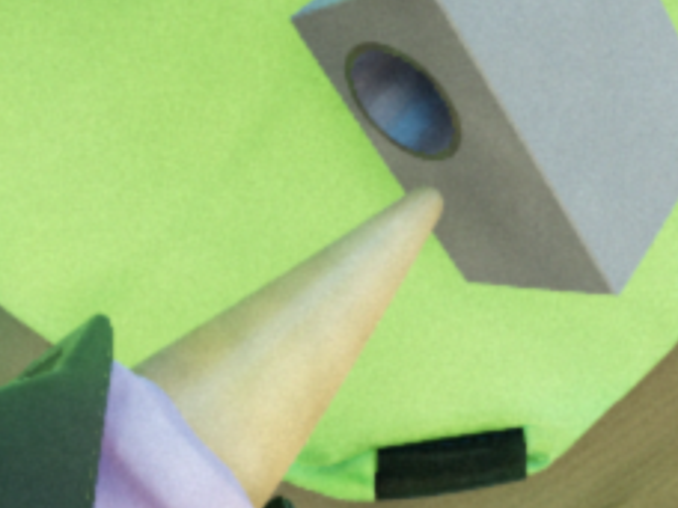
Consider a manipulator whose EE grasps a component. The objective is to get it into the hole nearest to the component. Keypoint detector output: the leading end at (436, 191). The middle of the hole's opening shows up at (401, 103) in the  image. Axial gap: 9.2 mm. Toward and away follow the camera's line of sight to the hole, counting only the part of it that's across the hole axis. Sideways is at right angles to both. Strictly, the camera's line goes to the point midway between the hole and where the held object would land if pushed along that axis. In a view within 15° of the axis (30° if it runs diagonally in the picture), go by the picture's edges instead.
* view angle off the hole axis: 58°
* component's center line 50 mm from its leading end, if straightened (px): (224, 412)
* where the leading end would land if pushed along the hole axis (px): (467, 157)

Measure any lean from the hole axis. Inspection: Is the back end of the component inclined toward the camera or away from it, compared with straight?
The back end is inclined 6° away from the camera.

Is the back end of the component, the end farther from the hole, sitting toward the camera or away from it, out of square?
Away from it
